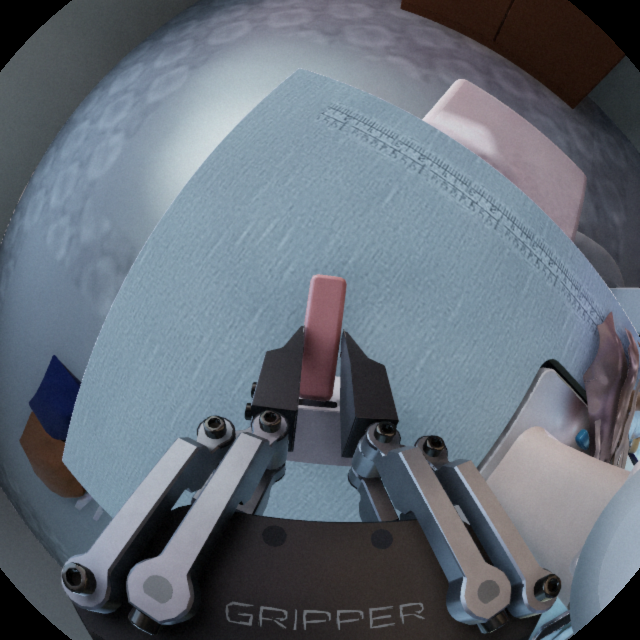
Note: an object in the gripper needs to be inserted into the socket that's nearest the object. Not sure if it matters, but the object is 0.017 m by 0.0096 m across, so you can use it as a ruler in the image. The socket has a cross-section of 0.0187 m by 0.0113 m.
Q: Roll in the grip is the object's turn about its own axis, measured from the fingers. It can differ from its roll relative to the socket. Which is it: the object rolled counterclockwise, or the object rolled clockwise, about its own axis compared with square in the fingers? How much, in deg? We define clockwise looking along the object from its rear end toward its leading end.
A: 5° clockwise
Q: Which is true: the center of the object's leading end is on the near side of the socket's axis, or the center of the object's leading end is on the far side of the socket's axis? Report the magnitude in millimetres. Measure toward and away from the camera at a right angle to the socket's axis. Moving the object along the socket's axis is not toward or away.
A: 1 mm to the far side
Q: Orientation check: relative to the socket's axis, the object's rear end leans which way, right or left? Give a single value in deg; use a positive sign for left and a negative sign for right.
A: -3
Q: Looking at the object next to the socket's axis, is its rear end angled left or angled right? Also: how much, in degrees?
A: 3° right
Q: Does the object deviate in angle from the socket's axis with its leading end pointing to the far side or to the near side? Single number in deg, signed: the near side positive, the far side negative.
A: 7
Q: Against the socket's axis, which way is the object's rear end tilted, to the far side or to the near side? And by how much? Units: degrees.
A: 7° to the far side
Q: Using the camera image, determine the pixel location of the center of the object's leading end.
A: [313, 399]
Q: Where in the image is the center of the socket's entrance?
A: [316, 403]
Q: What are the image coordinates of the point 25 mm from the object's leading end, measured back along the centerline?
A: [320, 345]
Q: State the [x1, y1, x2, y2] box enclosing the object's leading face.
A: [295, 395, 330, 402]
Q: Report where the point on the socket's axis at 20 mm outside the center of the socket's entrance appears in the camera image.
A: [319, 360]
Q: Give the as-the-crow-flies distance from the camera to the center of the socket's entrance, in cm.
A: 12.9 cm
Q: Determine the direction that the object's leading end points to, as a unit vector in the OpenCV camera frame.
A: [-0.13, 0.98, -0.14]
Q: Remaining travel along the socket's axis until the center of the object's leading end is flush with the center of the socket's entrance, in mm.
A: 2 mm
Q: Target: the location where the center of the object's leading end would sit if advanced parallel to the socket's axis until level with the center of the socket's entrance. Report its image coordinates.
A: [312, 402]
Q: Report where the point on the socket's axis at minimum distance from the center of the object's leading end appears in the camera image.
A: [316, 399]
